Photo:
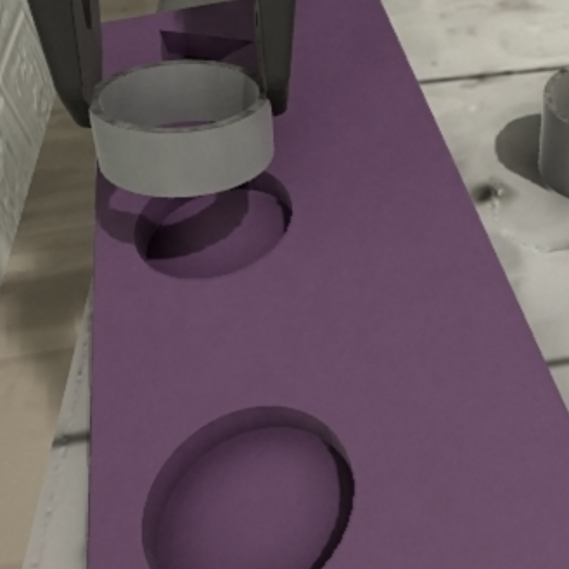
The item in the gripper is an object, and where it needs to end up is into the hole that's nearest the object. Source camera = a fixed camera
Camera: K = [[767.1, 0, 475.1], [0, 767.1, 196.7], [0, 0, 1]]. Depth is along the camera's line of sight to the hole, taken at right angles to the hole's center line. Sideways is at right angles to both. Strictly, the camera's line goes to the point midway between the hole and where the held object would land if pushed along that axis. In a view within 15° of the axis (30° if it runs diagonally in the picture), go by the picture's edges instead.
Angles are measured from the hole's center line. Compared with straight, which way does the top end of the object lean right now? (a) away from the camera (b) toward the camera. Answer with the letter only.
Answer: a
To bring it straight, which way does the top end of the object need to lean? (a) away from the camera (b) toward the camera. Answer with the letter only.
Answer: b
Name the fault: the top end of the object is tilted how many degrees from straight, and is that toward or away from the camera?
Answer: 10 degrees away from the camera
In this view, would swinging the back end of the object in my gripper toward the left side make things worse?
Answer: No
